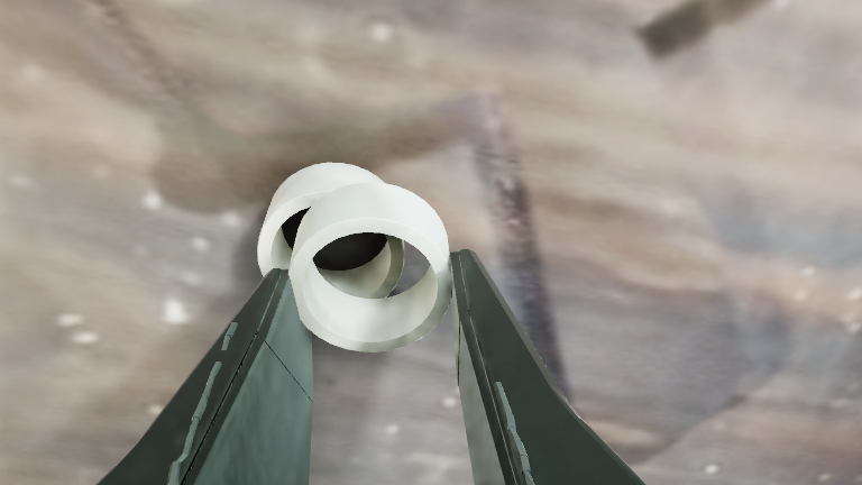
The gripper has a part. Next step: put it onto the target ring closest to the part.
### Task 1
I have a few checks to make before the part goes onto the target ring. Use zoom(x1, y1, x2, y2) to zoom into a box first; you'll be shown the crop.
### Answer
zoom(220, 0, 630, 410)
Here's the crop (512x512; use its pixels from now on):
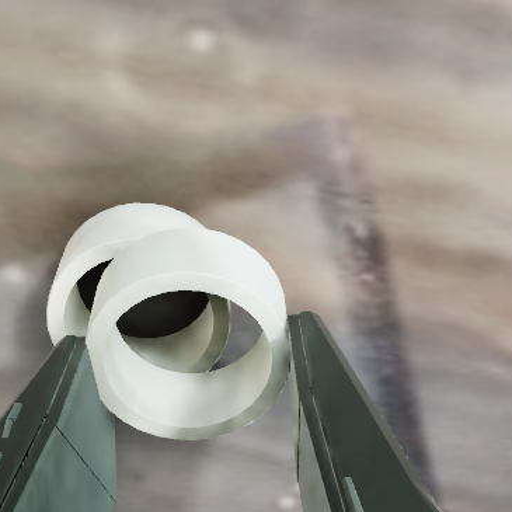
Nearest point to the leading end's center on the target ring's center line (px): (137,333)
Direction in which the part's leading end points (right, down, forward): [-0.04, -0.53, 0.85]
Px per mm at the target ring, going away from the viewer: 7.5
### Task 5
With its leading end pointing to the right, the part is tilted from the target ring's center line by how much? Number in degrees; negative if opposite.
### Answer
0
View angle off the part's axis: 32°
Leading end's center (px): (190,311)
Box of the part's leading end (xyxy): [95, 226, 285, 387]
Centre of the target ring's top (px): (139,322)
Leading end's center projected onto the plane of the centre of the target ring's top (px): (191,300)
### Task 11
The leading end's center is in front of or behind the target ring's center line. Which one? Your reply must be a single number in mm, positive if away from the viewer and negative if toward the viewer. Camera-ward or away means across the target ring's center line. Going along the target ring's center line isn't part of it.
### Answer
-4
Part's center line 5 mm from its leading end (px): (189,336)
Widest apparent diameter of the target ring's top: 186 px
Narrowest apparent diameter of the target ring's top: 158 px
